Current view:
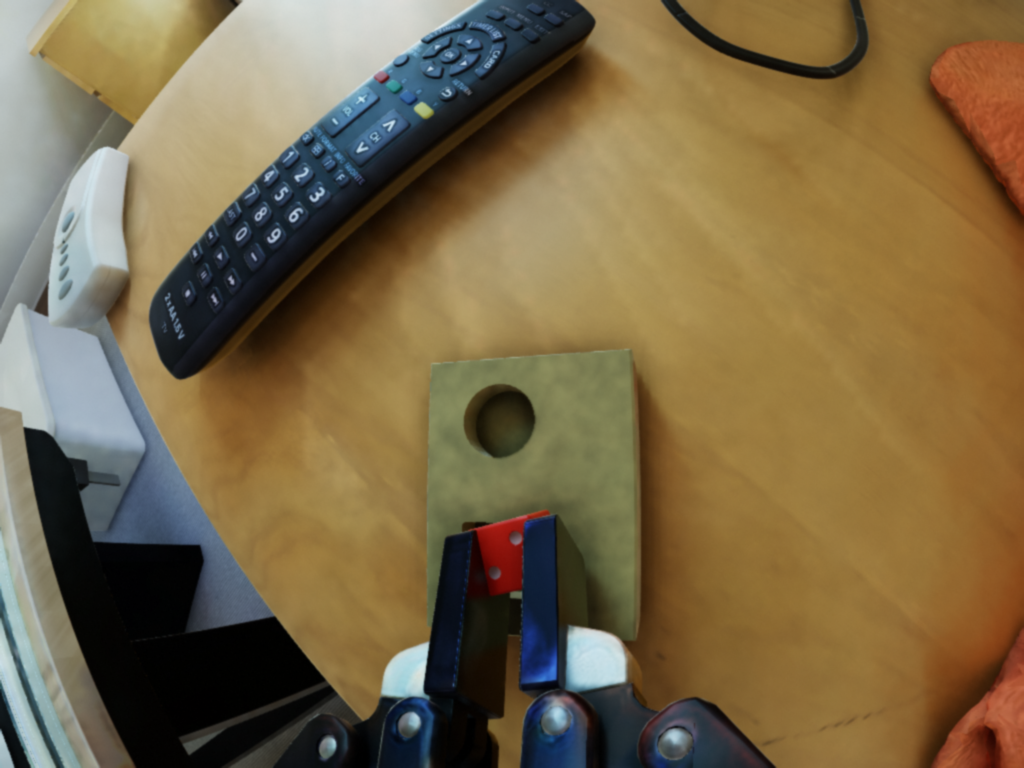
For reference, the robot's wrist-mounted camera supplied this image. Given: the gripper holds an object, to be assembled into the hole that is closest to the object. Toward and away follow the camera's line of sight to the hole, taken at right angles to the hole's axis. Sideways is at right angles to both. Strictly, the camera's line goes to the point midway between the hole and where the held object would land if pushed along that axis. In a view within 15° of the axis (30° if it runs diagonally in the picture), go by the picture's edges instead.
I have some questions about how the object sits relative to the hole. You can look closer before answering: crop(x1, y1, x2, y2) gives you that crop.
crop(420, 400, 660, 640)
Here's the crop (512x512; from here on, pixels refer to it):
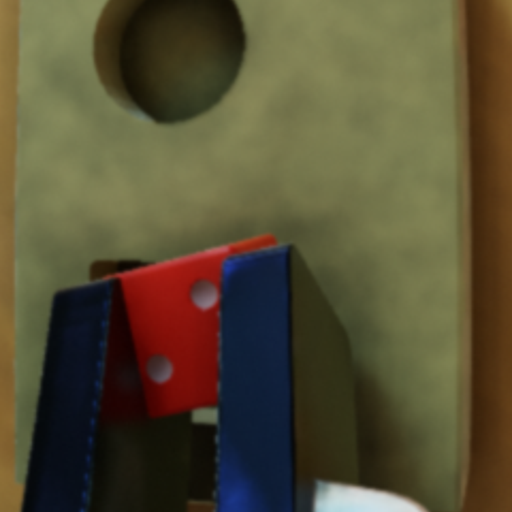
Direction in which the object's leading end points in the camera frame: [0.34, 0.15, 0.93]

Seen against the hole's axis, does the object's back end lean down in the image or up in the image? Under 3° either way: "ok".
ok

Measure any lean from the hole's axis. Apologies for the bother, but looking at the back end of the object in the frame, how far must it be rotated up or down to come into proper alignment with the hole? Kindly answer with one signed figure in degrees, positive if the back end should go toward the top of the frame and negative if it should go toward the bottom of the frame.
+2°

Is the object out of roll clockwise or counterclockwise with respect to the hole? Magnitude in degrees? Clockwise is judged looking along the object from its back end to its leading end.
Counterclockwise, 15°

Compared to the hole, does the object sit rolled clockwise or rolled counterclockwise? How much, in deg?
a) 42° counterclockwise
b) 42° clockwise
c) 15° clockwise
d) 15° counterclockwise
d
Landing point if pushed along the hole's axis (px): [235, 312]
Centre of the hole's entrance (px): [165, 342]

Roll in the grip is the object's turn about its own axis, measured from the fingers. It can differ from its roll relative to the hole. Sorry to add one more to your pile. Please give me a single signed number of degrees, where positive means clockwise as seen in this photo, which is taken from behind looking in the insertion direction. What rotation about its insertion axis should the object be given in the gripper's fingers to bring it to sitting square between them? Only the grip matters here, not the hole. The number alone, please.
3

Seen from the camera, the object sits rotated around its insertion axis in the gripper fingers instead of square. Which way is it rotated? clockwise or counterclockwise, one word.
counterclockwise
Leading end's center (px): [230, 314]

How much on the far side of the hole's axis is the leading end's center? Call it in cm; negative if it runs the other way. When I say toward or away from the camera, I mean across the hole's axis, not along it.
-0.9

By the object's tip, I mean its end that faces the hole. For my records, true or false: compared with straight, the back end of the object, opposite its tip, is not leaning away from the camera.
False

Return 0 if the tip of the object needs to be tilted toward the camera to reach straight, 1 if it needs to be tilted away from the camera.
1
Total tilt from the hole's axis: 5°
